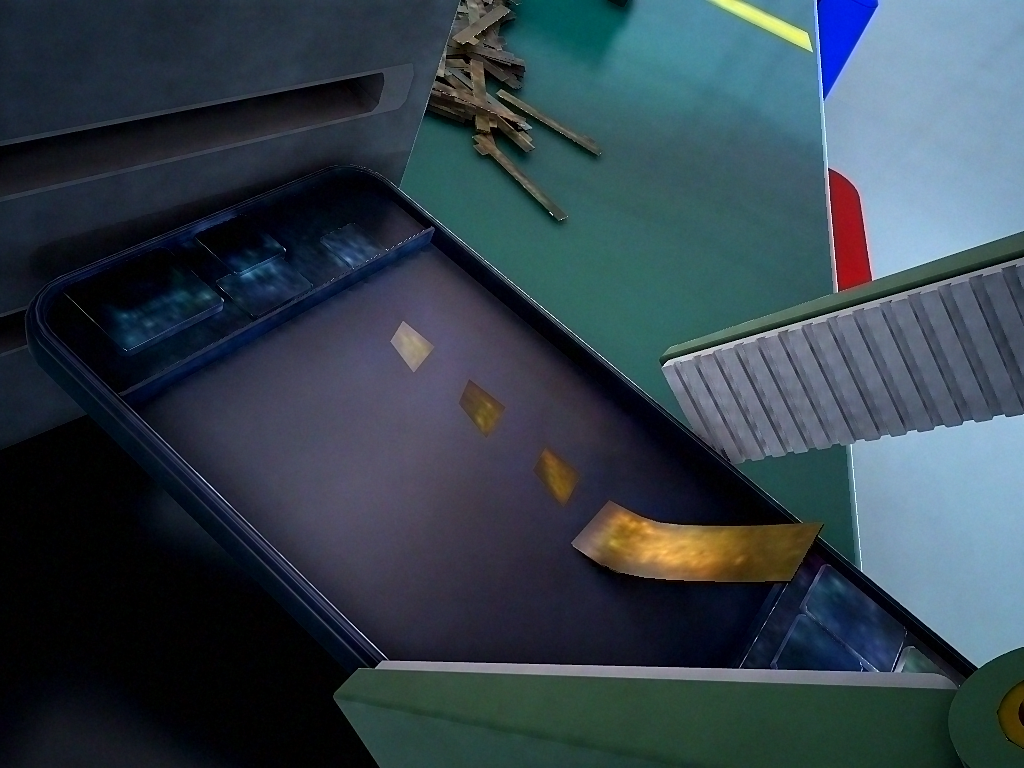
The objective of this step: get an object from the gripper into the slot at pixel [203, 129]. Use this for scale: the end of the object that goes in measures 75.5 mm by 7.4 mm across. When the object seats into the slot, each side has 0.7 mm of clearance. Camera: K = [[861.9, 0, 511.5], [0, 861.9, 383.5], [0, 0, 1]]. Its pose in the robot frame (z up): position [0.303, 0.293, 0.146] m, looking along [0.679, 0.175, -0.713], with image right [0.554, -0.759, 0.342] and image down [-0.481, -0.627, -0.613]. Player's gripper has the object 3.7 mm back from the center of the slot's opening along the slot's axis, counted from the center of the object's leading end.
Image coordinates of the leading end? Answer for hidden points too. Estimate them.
[205, 226]
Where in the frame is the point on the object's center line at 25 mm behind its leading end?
[304, 314]
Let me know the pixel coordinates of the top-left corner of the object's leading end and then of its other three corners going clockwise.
[24, 283], [342, 156], [335, 184], [27, 317]
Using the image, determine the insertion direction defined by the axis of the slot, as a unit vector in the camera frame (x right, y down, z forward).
[-0.67, -0.69, 0.27]
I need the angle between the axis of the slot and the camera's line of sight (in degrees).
49
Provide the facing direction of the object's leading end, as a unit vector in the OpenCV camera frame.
[-0.75, -0.64, 0.19]
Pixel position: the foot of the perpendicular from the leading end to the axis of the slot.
[216, 143]
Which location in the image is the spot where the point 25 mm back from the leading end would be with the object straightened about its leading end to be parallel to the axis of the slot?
[290, 321]
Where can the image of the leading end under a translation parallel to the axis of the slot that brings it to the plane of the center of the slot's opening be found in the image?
[193, 212]
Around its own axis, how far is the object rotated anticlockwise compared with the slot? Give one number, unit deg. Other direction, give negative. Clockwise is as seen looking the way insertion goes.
0
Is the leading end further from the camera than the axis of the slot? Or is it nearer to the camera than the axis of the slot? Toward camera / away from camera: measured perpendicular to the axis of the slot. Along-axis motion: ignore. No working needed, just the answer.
Further
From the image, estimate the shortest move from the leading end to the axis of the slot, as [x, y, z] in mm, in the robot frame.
[0.3, 0.0, 18.0]
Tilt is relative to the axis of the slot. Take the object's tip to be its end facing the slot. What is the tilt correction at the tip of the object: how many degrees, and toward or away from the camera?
4° away from the camera
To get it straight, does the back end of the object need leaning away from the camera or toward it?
Toward the camera
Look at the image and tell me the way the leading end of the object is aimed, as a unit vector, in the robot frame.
[0.02, 1.00, 0.00]
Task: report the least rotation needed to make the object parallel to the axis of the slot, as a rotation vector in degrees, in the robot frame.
[0, 0, -7]
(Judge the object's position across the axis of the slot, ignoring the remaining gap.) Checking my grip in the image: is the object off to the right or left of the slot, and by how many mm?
Left, 10.8 mm
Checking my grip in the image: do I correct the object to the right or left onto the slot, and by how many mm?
Right, 10.8 mm
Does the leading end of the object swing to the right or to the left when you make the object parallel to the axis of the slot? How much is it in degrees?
6 degrees right
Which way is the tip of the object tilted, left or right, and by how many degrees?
Left, 6 degrees
